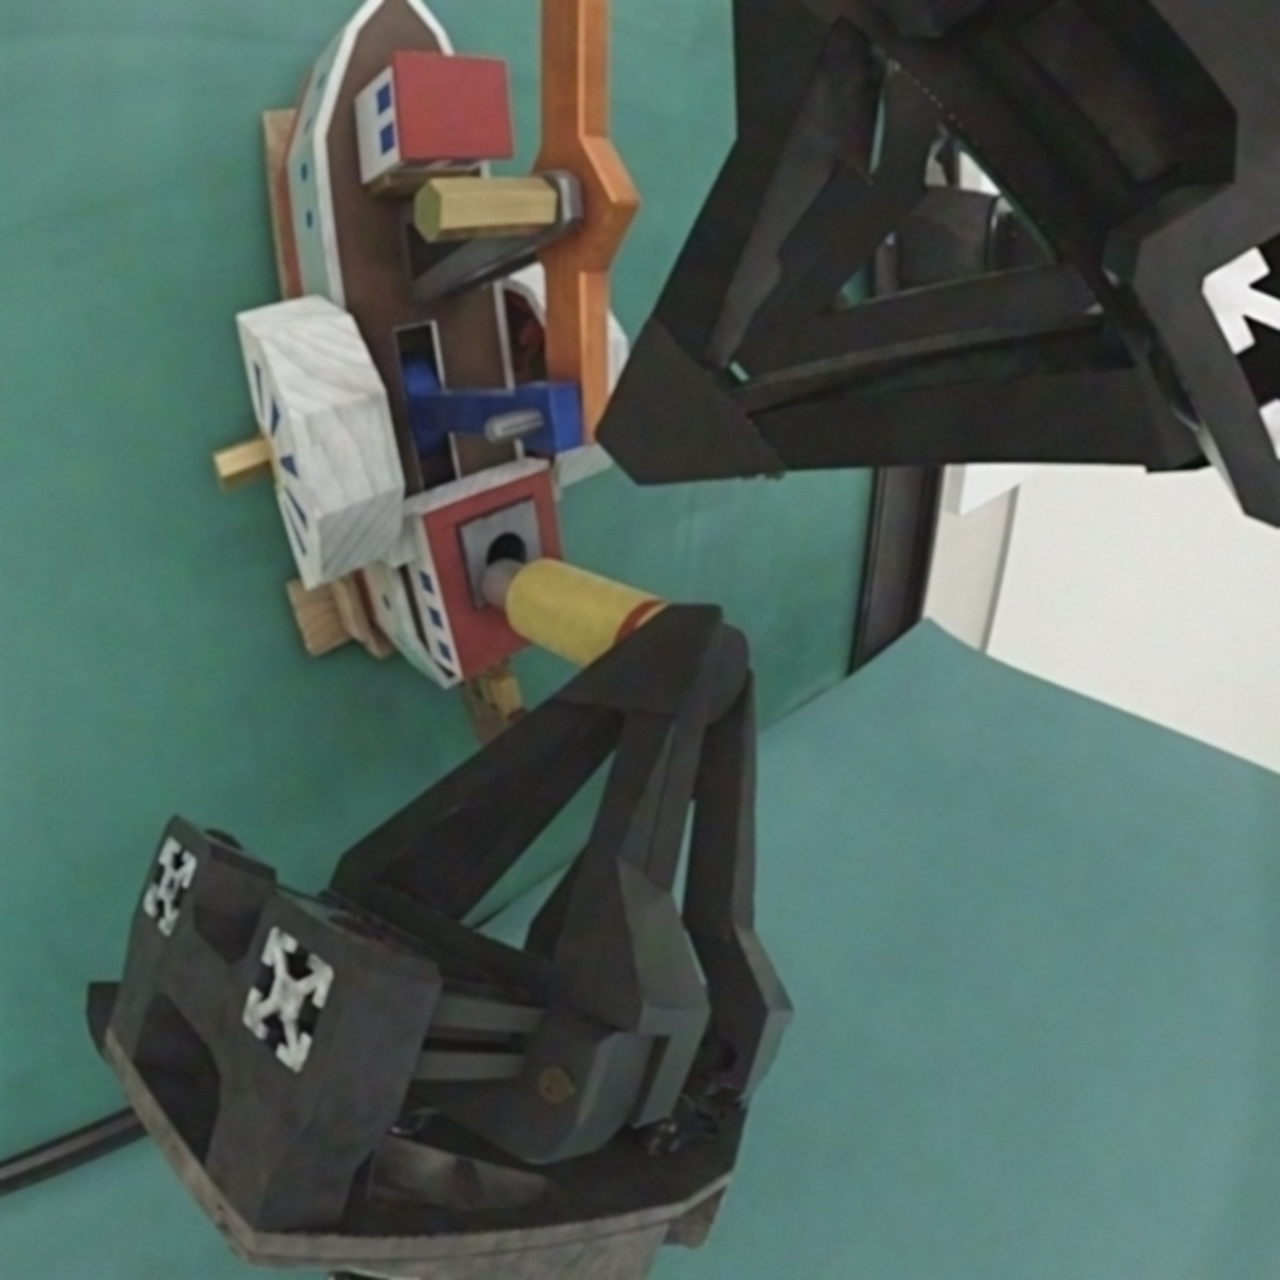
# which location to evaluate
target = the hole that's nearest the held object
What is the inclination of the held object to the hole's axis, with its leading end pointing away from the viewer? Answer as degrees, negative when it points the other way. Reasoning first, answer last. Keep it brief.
If it were straight, the held object would be seen about 37° from end-on
It's seen about 36° from end-on
Its tail end leans 37 - 36 = 1° toward the viewer, so its leading end points away from the viewer
Answer: 1

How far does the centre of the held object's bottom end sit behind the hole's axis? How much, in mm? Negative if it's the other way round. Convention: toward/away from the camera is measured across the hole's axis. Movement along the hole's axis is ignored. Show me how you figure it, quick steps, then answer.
Leading end at [498, 580], hole at [506, 556]
Gap along the axis ≈ 0.8 mm
Pushed straight in, it lands at [496, 579]
Its miss has a component of 0.6 px toward the viewer
Scale that way ≈ 2.67 px/mm
Offset = 0.6 / 2.67 = 0.2 mm
Answer: -0.2

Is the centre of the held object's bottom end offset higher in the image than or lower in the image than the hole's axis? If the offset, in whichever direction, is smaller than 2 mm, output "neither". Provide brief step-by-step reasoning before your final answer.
Leading end at [498, 580], hole at [506, 556]
Gap along the axis ≈ 0.8 mm
Pushed straight in, it lands at [496, 579]
Its miss has a component of 25.1 px toward the bottom of the picture
Scale that way ≈ 3.38 px/mm
Offset = 25.1 / 3.38 = 7.4 mm
Answer: Lower
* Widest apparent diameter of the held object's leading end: 43 px
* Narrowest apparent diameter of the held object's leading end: 34 px
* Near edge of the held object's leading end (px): [481, 573]
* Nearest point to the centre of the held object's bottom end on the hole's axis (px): [508, 557]
